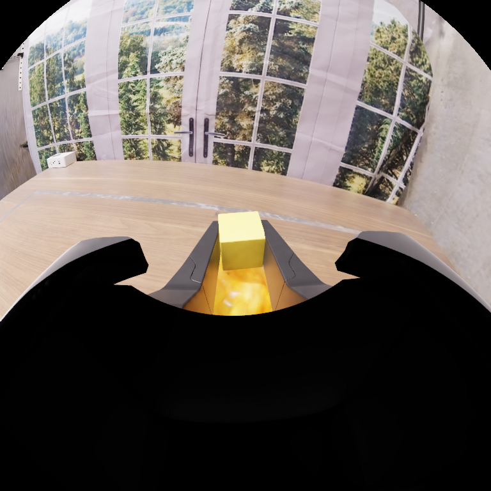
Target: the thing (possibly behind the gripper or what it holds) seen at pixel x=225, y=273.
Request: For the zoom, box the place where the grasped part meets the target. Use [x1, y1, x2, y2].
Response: [210, 200, 310, 300]
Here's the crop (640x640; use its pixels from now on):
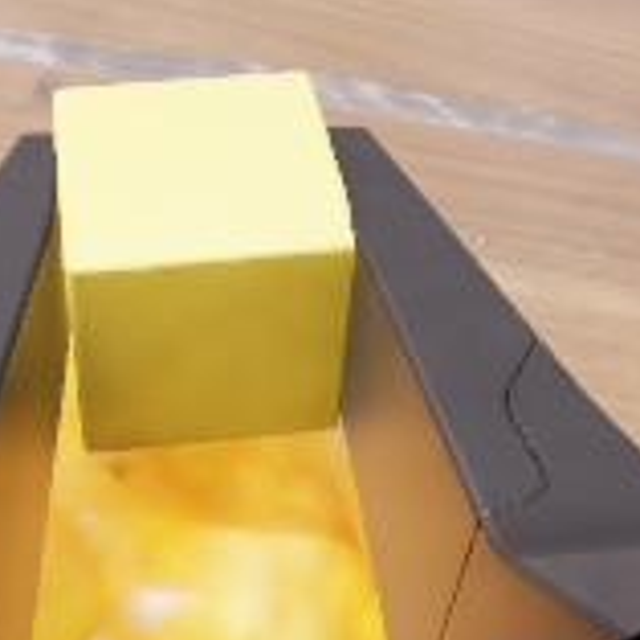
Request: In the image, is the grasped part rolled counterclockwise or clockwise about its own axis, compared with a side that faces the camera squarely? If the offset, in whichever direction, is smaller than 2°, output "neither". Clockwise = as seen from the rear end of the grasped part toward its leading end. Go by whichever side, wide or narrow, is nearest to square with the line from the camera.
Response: counterclockwise
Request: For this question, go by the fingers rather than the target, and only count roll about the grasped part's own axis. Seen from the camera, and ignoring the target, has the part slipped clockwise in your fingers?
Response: No
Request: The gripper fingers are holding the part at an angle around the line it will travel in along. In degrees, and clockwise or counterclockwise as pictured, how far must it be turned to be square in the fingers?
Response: 5 degrees, clockwise
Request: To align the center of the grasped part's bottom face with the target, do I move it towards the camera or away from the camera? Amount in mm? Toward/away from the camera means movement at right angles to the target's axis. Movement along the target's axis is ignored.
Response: 8.6 mm towards
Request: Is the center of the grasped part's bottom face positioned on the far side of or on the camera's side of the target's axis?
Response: far side
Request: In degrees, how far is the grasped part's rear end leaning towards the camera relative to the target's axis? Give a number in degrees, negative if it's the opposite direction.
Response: 6
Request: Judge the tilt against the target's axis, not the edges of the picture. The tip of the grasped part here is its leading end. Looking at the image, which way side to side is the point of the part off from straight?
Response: Right
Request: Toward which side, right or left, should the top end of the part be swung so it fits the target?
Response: right
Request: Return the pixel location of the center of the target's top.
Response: [102, 473]
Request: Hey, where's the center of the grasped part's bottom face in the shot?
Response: [197, 349]
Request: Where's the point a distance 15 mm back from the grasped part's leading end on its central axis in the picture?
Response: [197, 239]
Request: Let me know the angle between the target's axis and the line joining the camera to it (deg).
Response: 42
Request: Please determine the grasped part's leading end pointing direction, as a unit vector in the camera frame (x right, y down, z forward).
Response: [-0.02, 0.70, 0.71]
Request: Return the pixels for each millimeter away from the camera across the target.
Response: 7.3
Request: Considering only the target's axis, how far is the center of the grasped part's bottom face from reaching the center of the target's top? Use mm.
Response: 10.6 mm
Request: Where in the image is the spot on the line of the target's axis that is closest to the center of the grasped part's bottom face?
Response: [108, 399]
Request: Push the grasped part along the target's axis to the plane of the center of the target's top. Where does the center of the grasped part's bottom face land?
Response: [186, 422]
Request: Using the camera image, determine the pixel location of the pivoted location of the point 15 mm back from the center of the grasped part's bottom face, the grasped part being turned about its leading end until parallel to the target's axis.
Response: [214, 230]
